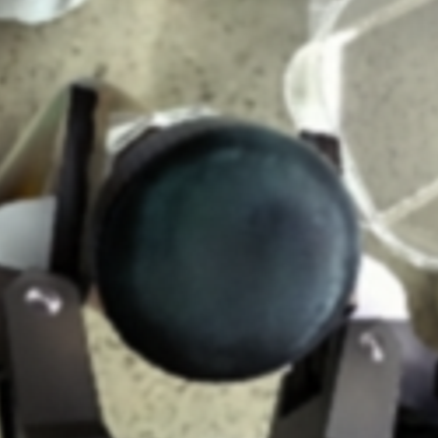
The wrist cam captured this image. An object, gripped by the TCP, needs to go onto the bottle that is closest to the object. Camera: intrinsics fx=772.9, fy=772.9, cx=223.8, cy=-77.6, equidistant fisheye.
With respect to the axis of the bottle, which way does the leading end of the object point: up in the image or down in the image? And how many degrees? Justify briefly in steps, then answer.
Leading end at (213,237)
10 mm back along its center line: (228,254)
If it were straight, that would be at (232,240)
The difference has a component of 14.5 px down in the image
At about 6.5 px/mm, that's 14.5 / 6.5 = 2.2 mm
Its back end leans asin(2.2 / 10) = 13° that way, so its leading end points up in the image
Answer: up, 13 degrees
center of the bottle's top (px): (193,204)
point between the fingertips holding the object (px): (196,132)
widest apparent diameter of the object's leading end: 248 px
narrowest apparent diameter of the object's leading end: 230 px
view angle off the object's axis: 21 degrees
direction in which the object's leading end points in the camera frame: [-0.24, 0.12, 0.96]

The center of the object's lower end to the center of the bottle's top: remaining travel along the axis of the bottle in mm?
Hard to tell when looking along the axis: probably 0 to 13 mm. A side view would help.
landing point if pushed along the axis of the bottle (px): (195,234)
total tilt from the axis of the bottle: 13 degrees
